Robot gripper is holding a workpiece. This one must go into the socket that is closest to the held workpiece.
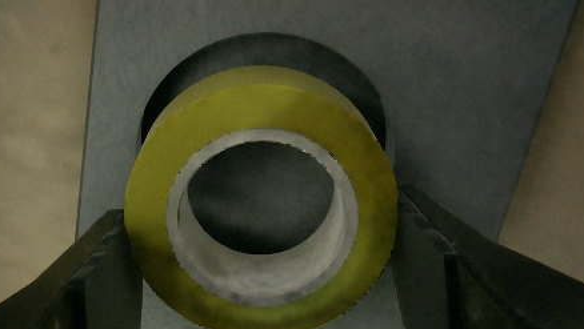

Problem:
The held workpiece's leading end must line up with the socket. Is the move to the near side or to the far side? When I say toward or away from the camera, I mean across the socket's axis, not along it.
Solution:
near side
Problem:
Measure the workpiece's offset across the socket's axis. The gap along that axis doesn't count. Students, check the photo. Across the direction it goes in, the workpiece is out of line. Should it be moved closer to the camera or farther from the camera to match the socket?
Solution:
Closer
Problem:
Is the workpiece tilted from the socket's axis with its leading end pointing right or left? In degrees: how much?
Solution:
0°
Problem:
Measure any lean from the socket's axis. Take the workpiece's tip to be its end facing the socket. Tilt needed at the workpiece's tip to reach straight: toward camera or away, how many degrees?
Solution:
Toward, 4°
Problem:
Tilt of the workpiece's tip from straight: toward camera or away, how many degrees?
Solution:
Away, 4°
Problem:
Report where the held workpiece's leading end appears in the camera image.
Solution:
[260, 187]
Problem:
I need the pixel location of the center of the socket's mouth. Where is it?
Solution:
[265, 161]
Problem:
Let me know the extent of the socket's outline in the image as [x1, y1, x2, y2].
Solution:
[135, 33, 394, 272]
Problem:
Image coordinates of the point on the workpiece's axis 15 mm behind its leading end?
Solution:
[262, 216]
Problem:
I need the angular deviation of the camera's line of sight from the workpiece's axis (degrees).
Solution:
20°
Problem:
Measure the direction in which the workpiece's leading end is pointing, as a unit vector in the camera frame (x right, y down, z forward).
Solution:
[-0.02, -0.34, 0.94]
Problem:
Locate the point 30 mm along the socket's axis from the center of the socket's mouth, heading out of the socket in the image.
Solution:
[270, 227]
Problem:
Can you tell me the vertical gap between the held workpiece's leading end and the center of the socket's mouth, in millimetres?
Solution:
8.2 mm
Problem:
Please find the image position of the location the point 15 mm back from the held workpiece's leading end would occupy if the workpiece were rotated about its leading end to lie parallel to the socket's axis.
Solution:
[262, 222]
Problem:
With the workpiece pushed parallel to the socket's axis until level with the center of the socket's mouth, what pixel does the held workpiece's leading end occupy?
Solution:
[259, 171]
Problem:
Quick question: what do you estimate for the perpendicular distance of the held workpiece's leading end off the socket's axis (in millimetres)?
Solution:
2.6 mm
